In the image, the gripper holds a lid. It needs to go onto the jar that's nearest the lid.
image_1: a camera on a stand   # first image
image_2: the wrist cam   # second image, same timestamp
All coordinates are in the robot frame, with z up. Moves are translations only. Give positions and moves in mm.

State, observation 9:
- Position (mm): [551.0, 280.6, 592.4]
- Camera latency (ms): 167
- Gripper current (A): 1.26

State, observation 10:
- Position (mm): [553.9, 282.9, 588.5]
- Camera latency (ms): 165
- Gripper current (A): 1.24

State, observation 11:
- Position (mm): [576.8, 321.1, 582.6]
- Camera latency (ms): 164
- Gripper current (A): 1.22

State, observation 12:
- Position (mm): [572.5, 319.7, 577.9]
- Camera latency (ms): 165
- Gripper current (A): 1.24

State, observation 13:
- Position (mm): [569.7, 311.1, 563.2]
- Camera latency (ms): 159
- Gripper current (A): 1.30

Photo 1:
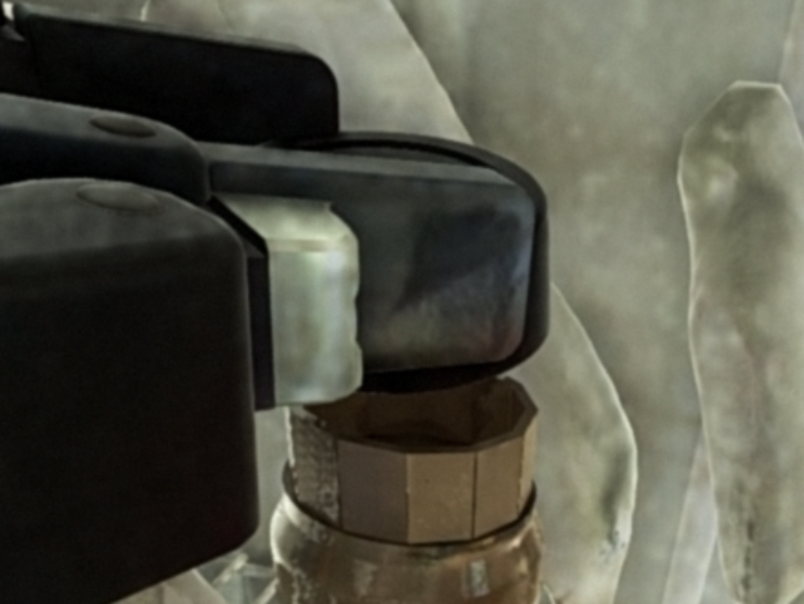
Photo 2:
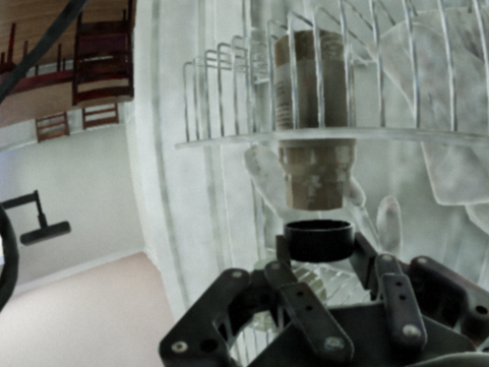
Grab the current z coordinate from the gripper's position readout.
563.2 mm
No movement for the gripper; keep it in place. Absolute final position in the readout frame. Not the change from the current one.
[569.7, 311.1, 563.2]
